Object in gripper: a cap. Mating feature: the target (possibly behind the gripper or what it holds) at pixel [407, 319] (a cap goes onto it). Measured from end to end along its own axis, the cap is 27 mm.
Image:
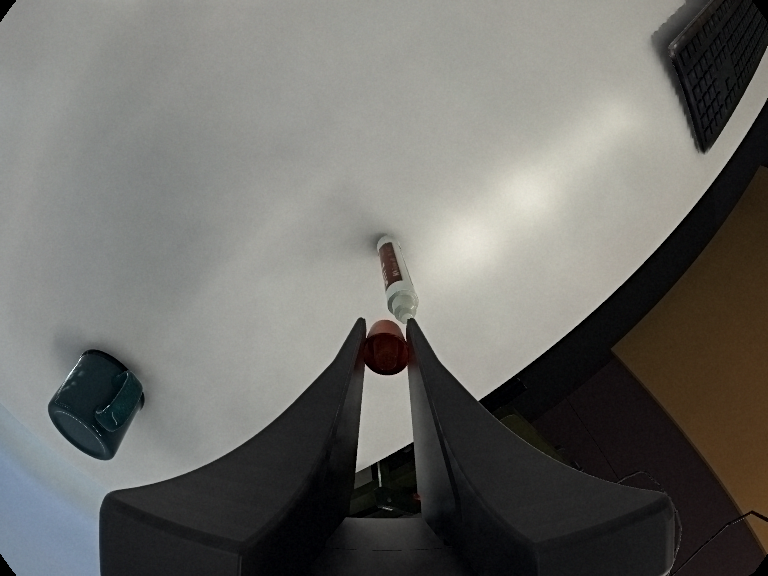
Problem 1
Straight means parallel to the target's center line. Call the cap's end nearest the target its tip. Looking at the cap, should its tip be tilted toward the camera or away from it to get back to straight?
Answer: toward
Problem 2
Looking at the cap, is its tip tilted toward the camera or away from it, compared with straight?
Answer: away
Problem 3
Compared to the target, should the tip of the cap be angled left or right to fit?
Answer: Left.
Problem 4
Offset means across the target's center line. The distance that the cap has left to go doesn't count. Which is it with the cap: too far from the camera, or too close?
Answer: Too close to the camera, 5 mm.
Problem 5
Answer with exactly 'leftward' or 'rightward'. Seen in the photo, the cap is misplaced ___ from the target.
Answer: leftward
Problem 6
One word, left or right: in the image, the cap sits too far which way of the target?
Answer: left
